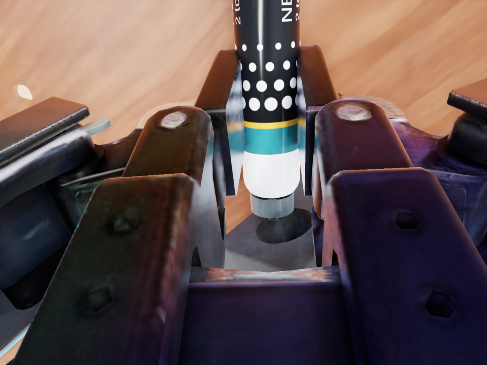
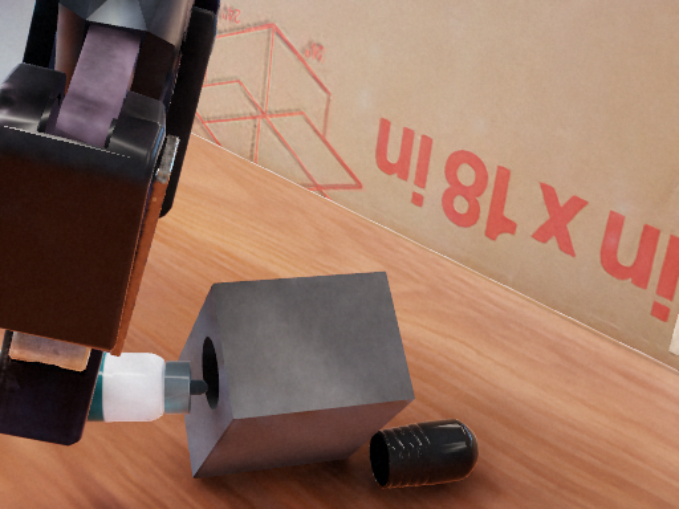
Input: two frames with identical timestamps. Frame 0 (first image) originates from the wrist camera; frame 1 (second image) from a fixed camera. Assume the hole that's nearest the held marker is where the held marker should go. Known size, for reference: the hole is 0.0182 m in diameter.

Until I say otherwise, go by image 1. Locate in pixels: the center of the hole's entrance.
(284, 224)

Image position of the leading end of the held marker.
(272, 220)

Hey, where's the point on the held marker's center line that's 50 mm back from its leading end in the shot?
(267, 49)

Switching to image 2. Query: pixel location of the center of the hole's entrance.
(210, 373)

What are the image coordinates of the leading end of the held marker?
(207, 387)

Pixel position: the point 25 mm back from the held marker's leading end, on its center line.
(104, 387)

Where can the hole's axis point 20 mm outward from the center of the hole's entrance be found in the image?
(128, 381)

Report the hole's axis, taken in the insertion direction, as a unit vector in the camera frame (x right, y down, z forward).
[0.94, -0.06, 0.34]

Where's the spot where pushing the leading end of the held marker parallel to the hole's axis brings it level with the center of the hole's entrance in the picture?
(213, 386)

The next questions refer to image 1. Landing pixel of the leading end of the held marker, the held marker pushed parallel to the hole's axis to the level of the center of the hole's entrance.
(274, 223)

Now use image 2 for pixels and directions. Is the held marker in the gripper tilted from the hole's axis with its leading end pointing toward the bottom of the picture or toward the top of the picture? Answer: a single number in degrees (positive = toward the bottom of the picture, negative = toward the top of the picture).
6

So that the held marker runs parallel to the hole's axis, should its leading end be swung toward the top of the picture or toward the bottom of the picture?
Up

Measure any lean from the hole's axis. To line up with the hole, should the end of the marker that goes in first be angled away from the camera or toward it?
away

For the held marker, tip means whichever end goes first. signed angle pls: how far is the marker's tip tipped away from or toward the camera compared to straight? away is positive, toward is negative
-14°

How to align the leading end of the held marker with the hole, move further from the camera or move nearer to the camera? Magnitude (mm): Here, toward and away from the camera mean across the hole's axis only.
Further, 1.7 mm
